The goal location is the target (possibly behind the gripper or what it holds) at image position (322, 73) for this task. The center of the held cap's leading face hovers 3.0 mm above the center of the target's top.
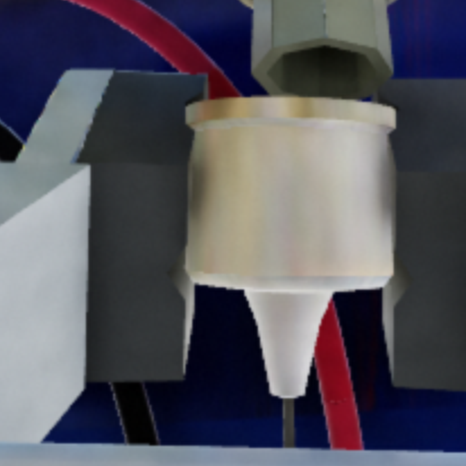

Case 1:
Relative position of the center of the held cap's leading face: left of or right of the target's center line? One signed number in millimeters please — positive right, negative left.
-3.1

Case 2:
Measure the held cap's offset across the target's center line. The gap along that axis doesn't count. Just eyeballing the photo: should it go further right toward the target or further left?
It should go further right.

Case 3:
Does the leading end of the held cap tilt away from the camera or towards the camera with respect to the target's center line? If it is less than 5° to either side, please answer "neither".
Towards

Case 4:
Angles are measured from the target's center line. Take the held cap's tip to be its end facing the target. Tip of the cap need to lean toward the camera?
No

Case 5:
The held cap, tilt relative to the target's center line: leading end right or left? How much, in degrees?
1.3° right

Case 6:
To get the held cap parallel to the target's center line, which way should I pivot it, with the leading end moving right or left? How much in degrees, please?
1.3° left

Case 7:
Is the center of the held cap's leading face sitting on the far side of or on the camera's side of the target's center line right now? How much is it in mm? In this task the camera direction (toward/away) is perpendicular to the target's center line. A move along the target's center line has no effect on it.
0.6 mm to the far side

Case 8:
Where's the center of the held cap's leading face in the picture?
(290, 110)

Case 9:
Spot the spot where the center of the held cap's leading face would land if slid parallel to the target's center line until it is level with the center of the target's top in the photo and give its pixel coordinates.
(290, 77)

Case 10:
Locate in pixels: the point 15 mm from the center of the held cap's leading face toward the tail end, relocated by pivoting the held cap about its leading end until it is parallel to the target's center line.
(291, 317)
